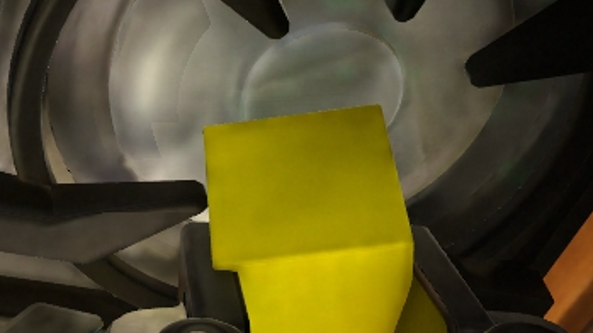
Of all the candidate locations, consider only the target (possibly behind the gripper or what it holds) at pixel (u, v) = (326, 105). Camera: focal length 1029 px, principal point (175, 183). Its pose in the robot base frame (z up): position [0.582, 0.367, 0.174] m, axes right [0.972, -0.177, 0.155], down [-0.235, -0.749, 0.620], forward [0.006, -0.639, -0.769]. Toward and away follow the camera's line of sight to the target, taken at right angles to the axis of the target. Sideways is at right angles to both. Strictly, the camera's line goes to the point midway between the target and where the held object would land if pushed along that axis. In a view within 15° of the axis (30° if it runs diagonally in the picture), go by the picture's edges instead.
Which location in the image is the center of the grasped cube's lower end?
(296, 172)
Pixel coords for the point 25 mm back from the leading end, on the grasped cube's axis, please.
(314, 289)
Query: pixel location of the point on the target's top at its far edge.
(349, 160)
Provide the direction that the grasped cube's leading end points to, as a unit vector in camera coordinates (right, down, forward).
[-0.03, -0.75, 0.66]
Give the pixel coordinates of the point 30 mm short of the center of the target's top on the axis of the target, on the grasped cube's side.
(375, 209)
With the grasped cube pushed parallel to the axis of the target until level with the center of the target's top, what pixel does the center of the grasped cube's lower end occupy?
(275, 119)
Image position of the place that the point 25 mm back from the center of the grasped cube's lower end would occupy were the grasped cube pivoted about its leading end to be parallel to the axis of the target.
(336, 271)
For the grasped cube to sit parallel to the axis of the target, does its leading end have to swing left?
Yes
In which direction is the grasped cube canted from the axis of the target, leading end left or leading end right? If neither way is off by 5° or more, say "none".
Right
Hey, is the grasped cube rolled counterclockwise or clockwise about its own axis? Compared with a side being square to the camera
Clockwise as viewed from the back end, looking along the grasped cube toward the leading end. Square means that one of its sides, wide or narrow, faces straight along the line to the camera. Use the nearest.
Clockwise
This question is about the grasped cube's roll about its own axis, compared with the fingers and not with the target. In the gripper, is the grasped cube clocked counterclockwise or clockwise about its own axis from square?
Counterclockwise
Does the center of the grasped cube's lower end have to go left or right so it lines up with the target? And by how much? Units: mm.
Right, 9.6 mm
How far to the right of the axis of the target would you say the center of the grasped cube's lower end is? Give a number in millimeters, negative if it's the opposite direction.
-9.6
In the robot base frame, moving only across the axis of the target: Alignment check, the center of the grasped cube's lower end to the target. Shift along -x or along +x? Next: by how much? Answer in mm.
+x, 9.8 mm
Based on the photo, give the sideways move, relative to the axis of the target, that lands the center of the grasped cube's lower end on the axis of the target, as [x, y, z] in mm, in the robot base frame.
[9.8, 0.3, 0.0]
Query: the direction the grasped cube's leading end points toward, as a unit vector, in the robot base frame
[0.15, 0.14, -0.98]
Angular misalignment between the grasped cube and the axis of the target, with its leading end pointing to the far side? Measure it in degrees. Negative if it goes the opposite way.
-6
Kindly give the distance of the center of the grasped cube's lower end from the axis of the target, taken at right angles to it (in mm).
9.8 mm
